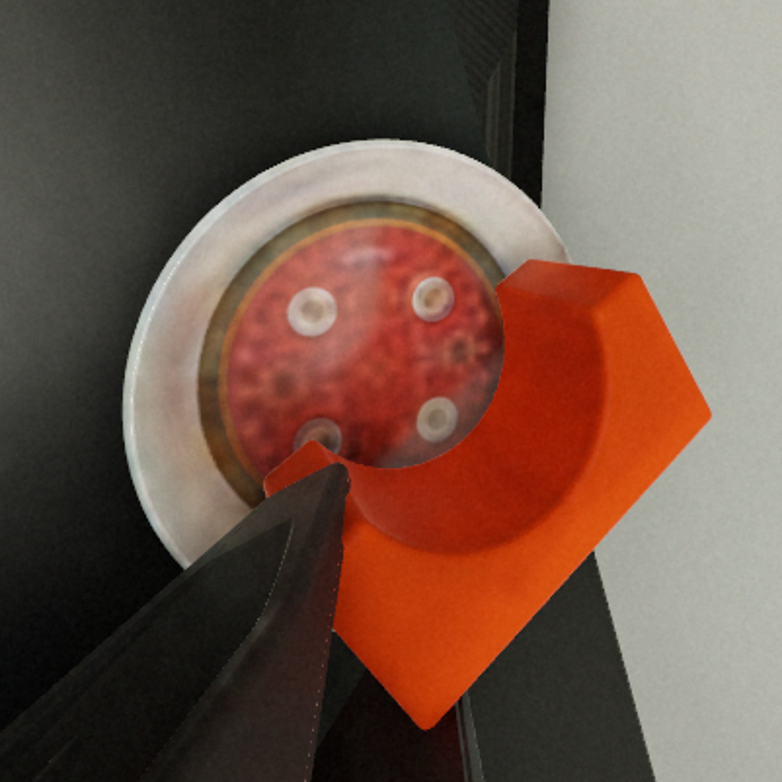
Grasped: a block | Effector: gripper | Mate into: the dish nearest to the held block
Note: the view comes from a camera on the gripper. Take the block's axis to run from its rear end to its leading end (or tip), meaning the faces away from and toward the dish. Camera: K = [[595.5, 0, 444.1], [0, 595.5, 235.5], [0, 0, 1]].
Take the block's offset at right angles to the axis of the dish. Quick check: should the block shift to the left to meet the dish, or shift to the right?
It should shift to the left.
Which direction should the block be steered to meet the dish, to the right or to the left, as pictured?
It should be steered to the left.
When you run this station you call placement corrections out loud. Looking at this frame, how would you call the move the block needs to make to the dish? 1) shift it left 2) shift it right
1
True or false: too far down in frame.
True
